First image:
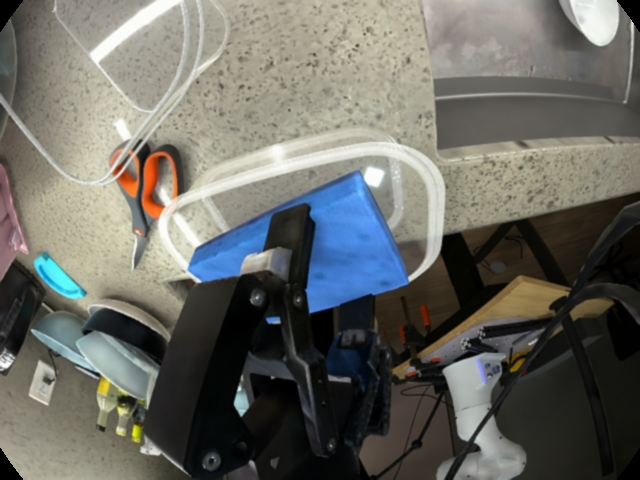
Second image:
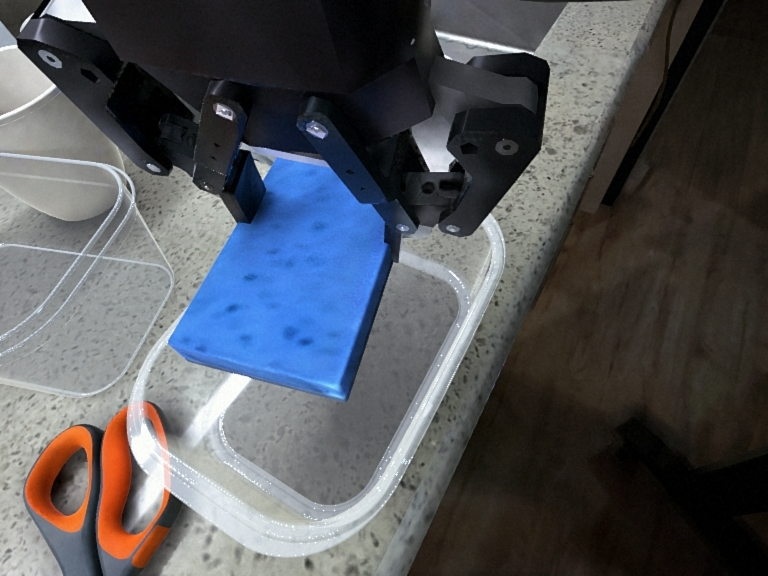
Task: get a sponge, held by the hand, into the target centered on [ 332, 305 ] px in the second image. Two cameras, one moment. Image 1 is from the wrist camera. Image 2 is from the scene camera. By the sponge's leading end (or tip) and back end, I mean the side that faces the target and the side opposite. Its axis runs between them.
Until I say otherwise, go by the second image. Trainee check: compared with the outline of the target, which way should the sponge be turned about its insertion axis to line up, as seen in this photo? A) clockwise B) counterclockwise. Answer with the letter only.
A

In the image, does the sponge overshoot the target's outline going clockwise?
No.

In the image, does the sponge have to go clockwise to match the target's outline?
Yes.

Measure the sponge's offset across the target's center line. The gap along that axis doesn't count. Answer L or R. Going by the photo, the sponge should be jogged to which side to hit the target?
R

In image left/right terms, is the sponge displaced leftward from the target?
Yes

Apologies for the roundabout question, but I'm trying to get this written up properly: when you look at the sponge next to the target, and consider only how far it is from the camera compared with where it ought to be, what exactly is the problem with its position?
It's too far from the camera

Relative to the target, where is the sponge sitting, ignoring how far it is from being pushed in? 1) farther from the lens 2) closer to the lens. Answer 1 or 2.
1
